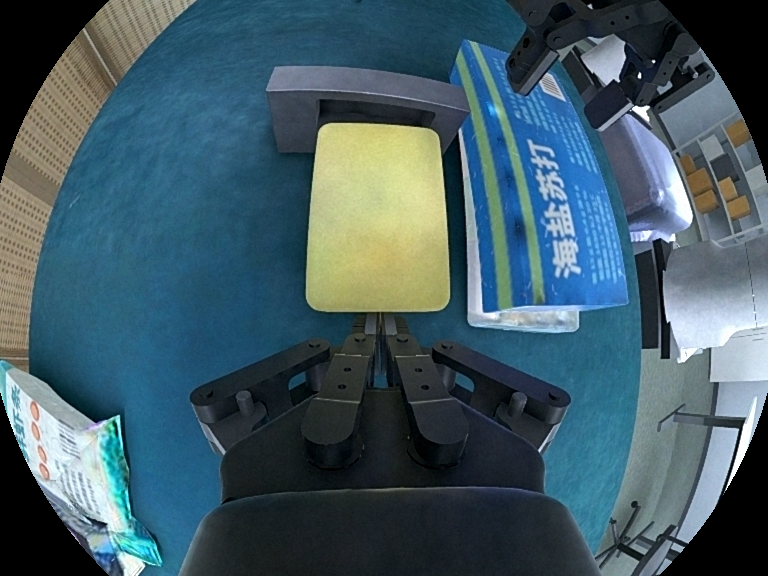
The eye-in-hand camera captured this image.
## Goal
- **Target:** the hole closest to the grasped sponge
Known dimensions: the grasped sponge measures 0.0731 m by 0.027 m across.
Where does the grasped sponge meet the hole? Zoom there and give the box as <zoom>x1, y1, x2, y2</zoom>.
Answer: <zoom>200, 0, 550, 350</zoom>
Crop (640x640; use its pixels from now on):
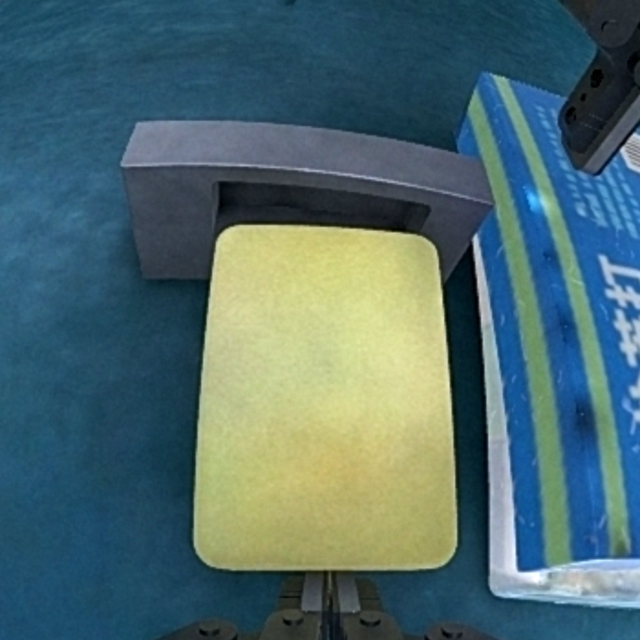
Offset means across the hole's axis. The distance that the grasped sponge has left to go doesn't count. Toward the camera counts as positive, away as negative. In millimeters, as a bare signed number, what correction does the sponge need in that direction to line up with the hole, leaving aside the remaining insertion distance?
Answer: 2.9
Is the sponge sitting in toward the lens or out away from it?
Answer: out
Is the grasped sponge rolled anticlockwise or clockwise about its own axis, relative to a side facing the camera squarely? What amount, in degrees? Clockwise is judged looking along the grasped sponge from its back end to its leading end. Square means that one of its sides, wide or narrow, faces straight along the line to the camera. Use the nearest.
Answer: Clockwise, 5 deg
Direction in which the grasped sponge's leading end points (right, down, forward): [0.00, -0.99, 0.10]
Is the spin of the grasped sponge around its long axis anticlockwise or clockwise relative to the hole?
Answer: Anticlockwise
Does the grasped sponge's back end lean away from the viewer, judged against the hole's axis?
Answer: Yes
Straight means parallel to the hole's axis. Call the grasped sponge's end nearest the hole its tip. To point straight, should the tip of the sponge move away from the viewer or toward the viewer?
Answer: away
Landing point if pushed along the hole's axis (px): [325, 223]
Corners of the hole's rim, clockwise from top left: [211, 180], [433, 205], [407, 256], [212, 238]
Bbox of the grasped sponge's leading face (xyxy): [228, 222, 427, 275]
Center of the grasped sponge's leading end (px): [325, 247]
